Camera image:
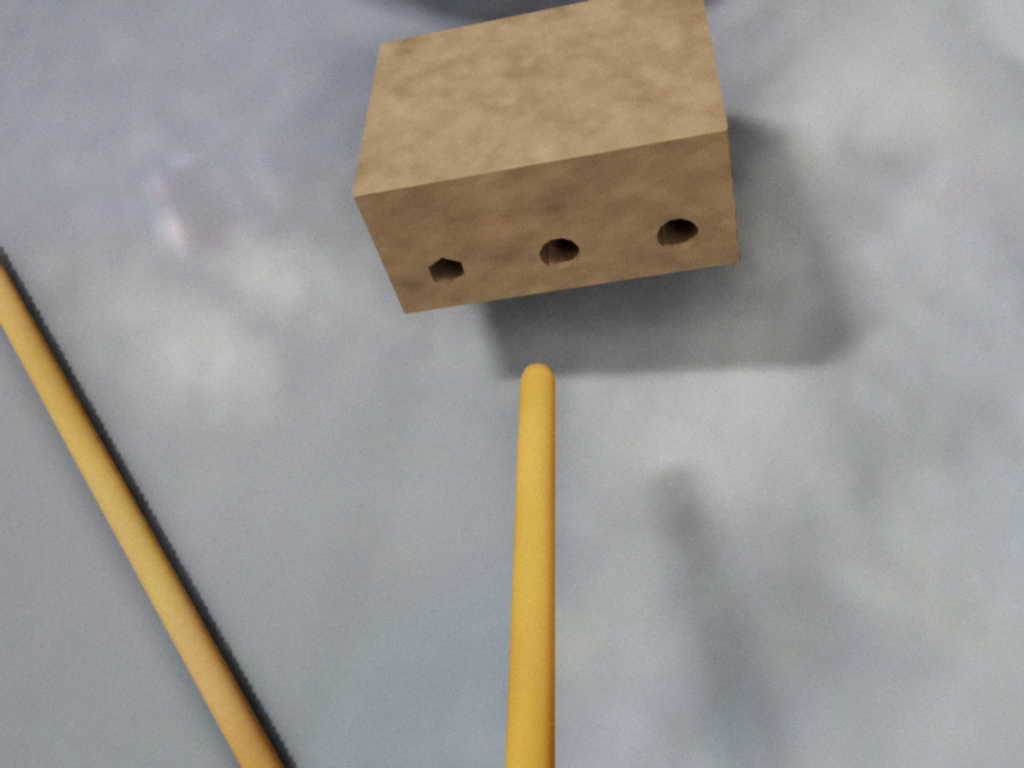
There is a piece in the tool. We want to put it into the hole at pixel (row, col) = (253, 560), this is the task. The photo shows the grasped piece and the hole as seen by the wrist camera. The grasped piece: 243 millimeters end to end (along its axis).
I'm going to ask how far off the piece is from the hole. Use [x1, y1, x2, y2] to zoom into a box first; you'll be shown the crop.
[420, 180, 770, 530]
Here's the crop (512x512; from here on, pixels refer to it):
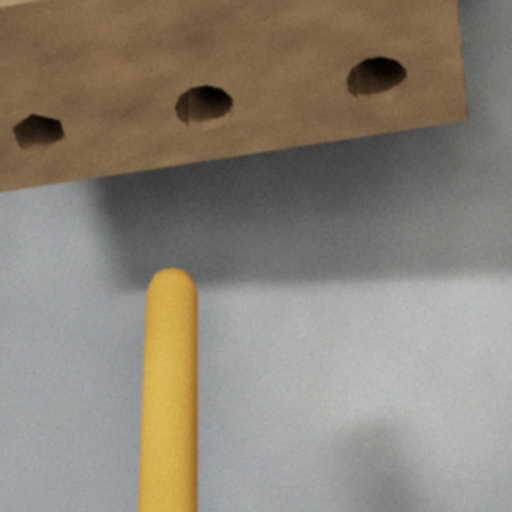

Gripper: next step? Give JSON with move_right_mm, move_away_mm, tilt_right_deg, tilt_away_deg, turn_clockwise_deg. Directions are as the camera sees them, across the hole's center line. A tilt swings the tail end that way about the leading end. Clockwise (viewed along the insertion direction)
{"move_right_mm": 4.3, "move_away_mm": -8.6, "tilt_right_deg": 1, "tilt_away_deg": -2, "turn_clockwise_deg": 0}

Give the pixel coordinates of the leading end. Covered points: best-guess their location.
[172, 281]

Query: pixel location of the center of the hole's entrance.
[204, 108]

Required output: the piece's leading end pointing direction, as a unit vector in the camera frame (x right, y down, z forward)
[0.03, -0.77, 0.64]

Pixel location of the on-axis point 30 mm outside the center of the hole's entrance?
[207, 275]

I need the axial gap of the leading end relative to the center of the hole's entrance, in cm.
2.33 cm

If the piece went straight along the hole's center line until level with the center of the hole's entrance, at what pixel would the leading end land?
[173, 155]

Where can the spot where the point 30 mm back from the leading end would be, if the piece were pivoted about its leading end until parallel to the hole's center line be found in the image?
[171, 476]
